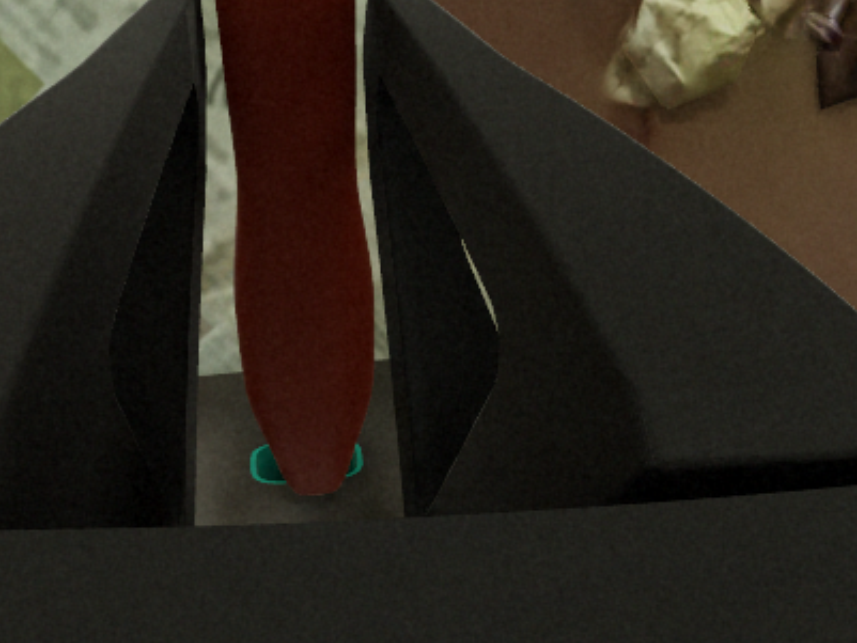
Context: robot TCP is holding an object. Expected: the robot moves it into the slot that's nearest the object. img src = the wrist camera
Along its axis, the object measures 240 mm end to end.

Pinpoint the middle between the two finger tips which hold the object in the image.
(284, 11)
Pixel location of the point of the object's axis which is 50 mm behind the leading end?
(306, 343)
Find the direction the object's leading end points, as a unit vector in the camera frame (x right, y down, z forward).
[0.03, 0.56, 0.83]
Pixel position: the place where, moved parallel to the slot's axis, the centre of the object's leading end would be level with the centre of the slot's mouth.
(316, 497)
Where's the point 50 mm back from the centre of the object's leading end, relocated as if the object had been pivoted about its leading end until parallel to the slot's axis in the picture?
(303, 313)
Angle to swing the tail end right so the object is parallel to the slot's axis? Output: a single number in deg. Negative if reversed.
0
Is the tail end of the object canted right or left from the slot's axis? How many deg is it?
0°
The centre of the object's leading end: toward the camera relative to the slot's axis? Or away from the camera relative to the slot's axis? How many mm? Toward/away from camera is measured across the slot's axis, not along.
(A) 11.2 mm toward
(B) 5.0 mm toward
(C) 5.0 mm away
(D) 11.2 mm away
A
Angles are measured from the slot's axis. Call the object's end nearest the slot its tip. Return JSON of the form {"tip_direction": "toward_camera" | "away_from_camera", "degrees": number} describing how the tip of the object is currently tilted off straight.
{"tip_direction": "away_from_camera", "degrees": 8}
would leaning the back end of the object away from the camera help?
yes
